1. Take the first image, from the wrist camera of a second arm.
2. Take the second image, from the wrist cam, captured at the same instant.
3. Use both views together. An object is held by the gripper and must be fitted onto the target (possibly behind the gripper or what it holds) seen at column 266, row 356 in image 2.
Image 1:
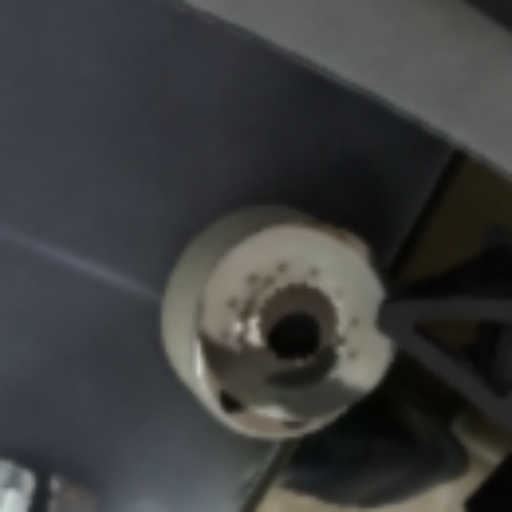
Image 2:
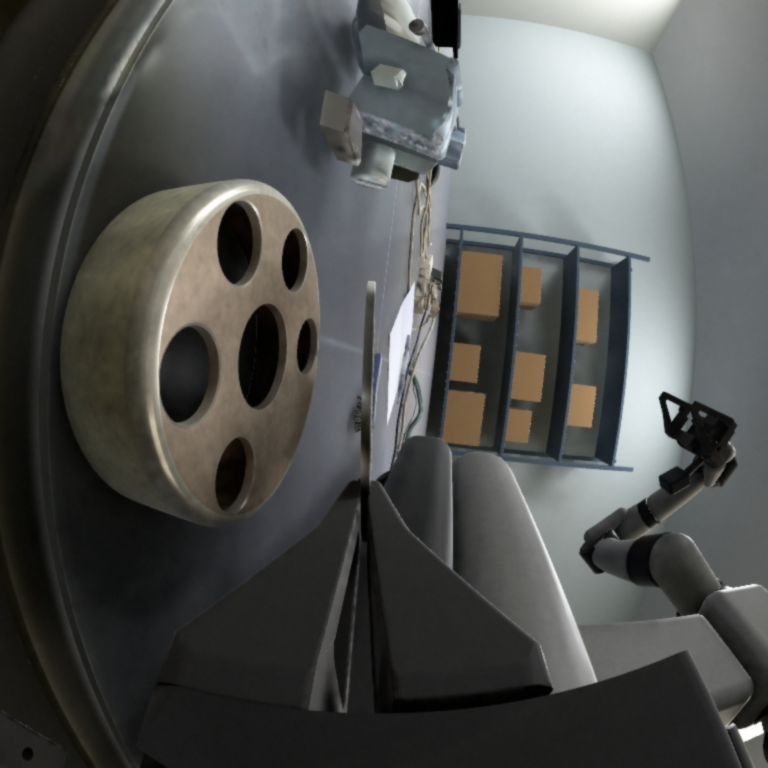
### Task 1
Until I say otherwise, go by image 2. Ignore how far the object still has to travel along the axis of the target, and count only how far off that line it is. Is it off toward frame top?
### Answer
No

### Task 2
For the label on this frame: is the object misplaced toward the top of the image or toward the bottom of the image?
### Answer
Bottom

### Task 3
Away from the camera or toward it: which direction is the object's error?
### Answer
Away from the camera.

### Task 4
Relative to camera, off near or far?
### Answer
Far

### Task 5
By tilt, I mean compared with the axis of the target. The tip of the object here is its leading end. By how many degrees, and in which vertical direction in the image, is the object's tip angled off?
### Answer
6° down

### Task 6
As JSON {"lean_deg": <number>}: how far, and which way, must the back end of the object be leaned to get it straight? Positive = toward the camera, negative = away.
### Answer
{"lean_deg": 10}

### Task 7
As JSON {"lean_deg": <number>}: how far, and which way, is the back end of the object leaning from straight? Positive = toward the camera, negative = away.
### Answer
{"lean_deg": -10}
